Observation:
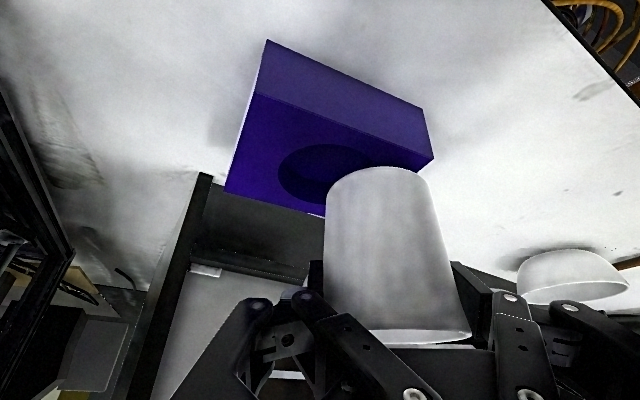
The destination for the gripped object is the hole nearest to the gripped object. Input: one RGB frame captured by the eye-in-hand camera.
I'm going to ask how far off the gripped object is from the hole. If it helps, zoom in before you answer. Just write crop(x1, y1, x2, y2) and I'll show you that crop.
crop(170, 80, 490, 400)
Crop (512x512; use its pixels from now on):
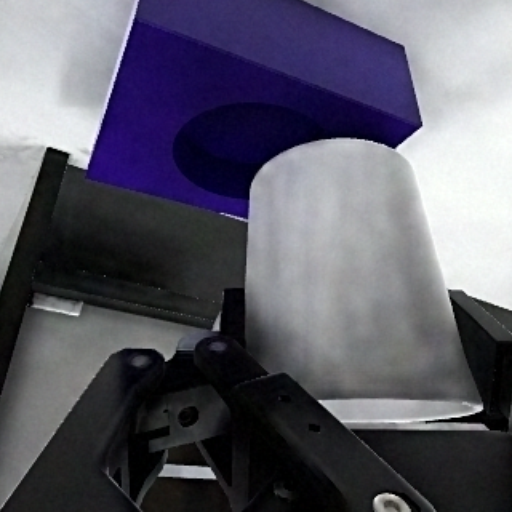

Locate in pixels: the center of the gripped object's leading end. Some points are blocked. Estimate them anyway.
(330, 182)

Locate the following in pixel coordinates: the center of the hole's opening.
(251, 158)

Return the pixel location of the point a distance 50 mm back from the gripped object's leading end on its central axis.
(343, 307)

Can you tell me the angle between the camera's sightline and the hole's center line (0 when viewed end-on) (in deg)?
53°

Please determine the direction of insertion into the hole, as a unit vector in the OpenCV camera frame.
[0.03, -0.84, 0.54]

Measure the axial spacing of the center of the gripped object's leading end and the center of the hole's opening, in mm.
12.8 mm

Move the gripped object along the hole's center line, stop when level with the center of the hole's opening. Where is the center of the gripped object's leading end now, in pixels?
(327, 156)

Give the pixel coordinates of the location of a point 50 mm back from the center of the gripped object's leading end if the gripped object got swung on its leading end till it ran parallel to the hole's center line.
(340, 306)

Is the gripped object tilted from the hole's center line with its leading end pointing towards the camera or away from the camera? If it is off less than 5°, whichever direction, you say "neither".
neither

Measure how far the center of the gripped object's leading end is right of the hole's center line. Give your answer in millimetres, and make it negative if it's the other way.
31.1

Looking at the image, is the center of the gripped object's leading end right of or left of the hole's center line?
Right

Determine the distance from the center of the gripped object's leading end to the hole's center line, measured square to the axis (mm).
31.1 mm
